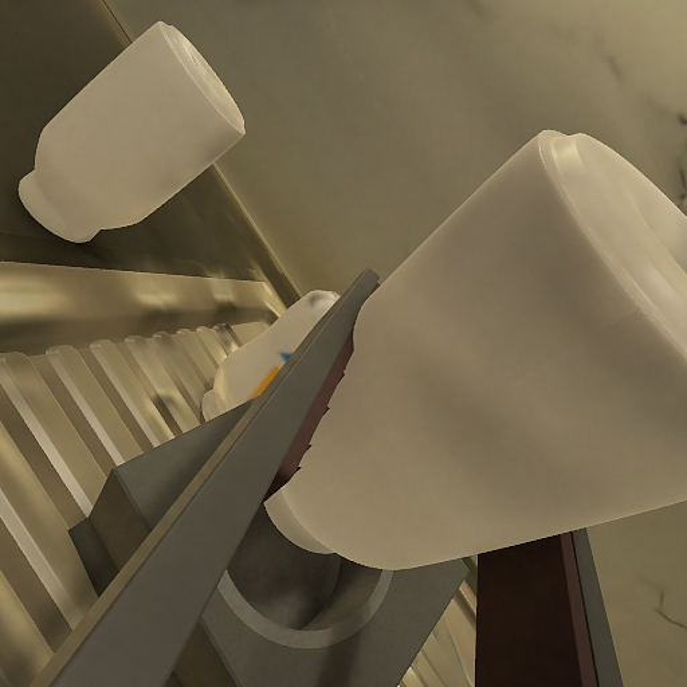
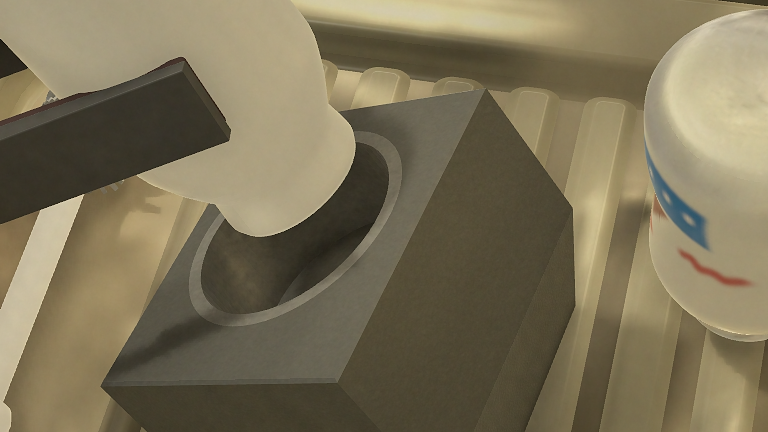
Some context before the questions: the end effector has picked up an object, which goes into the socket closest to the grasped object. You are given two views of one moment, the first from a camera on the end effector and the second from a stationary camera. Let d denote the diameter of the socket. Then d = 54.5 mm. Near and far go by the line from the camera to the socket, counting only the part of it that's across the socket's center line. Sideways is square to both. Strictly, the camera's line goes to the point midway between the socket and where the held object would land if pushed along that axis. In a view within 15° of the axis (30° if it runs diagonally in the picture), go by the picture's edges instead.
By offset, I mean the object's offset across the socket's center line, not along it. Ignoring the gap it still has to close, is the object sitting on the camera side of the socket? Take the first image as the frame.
No

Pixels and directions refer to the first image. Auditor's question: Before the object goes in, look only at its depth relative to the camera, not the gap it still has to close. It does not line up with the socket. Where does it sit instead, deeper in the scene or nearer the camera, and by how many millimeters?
Deeper in the scene, 2.5 mm

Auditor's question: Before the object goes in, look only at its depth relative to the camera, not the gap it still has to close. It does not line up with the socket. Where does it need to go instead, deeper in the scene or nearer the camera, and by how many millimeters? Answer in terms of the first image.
Nearer the camera, 2.5 mm

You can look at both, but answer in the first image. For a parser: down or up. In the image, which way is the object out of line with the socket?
up
